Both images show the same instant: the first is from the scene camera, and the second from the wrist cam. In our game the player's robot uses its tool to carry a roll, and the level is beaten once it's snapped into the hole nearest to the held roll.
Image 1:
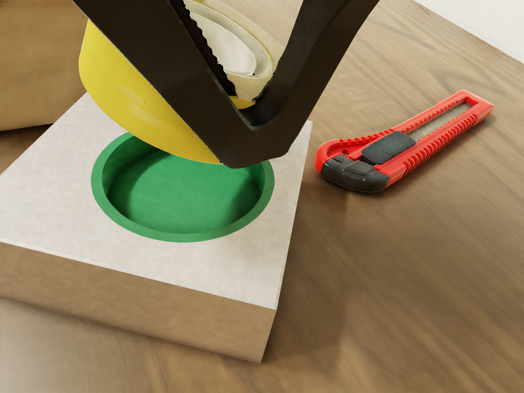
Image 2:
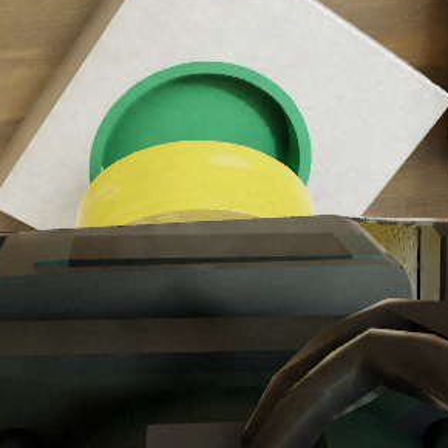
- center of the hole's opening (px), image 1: [186, 171]
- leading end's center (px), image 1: [183, 95]
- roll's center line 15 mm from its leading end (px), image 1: [205, 47]
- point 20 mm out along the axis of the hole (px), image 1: [185, 124]
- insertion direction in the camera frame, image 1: [-0.13, 0.71, 0.70]
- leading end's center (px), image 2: [195, 223]
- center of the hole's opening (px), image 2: [202, 166]
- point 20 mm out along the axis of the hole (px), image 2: [214, 201]
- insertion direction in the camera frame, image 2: [-0.13, -0.32, 0.94]
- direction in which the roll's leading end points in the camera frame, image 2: [-0.02, -0.63, 0.77]
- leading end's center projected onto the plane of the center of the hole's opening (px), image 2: [178, 160]
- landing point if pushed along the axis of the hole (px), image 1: [184, 185]
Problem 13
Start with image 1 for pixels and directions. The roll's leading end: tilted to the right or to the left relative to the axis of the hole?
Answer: left
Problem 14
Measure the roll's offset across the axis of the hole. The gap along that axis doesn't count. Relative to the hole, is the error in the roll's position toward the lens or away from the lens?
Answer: Toward the lens
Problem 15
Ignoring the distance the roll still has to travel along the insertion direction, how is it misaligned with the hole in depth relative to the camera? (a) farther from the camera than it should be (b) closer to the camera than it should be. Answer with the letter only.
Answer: b
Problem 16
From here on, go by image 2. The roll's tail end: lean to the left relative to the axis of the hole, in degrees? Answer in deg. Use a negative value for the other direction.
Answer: 11
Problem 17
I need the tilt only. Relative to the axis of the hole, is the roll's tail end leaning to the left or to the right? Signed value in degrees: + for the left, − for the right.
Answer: 11
